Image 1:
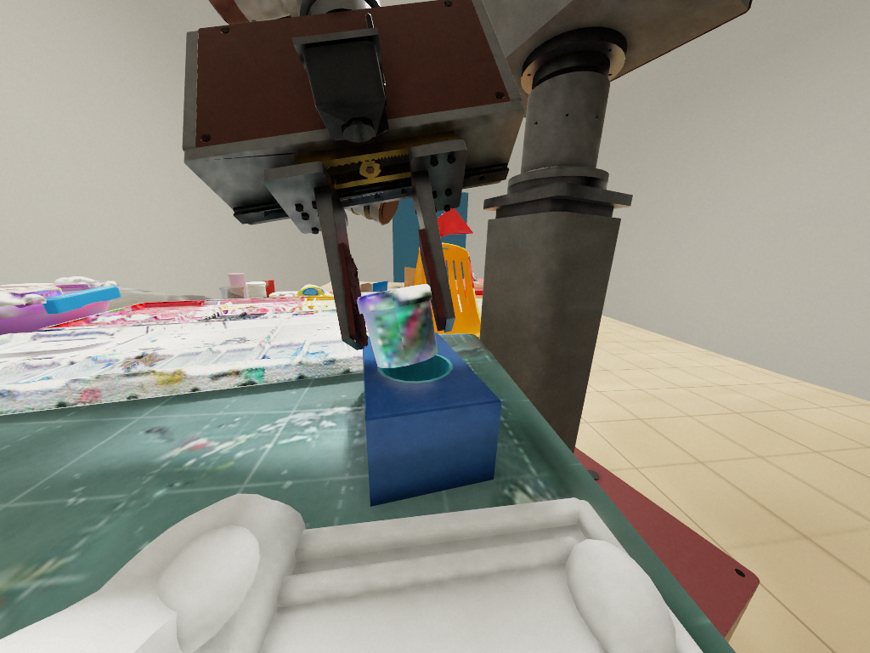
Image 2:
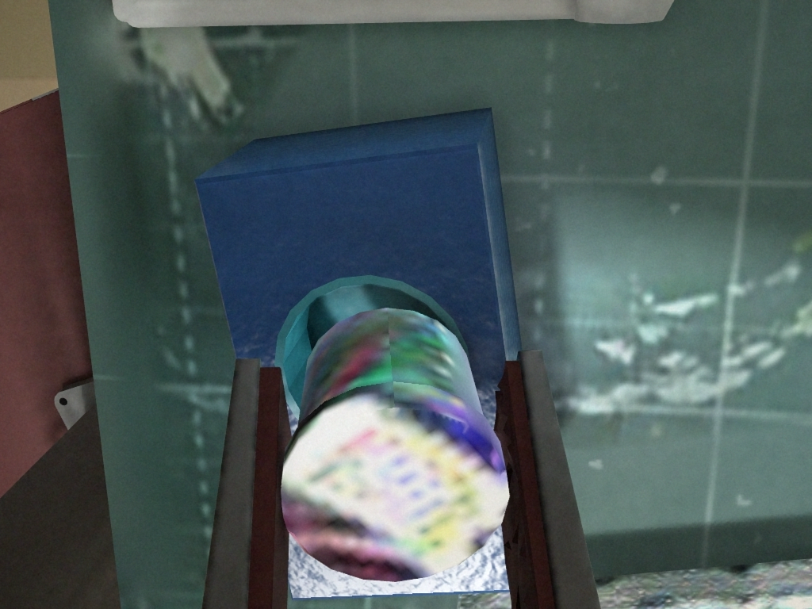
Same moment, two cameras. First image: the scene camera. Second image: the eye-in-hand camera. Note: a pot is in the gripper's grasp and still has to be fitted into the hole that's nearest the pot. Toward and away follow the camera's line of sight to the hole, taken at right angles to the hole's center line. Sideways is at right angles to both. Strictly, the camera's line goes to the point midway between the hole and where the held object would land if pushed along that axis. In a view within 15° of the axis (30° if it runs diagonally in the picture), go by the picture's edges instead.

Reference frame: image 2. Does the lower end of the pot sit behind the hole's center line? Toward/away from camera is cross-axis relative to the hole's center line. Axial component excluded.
no
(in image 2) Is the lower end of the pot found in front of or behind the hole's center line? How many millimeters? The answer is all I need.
in front, 1.5 mm
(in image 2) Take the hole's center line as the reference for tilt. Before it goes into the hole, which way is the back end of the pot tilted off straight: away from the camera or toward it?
The back end is tilted 5.7° away from the camera.
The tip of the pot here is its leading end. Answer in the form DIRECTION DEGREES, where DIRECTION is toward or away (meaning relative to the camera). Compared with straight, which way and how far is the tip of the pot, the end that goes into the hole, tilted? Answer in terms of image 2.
toward 5.7
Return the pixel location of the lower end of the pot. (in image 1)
(407, 357)
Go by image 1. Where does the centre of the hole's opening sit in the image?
(415, 365)
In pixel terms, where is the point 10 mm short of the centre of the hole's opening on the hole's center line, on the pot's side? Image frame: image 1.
(415, 344)
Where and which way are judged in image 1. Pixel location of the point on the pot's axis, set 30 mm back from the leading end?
(394, 293)
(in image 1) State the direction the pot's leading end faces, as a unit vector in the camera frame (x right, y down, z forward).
[0.19, 0.97, 0.12]
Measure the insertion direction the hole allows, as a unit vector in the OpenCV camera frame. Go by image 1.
[-0.02, 0.96, 0.28]
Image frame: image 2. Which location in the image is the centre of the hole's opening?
(371, 369)
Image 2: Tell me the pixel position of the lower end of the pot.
(387, 378)
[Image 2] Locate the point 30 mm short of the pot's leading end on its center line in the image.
(395, 500)
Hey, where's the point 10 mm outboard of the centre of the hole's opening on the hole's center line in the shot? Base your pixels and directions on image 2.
(360, 394)
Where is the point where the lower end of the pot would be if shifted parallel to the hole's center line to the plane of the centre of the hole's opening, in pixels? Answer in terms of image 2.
(391, 369)
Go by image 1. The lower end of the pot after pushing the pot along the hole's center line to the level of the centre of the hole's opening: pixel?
(407, 365)
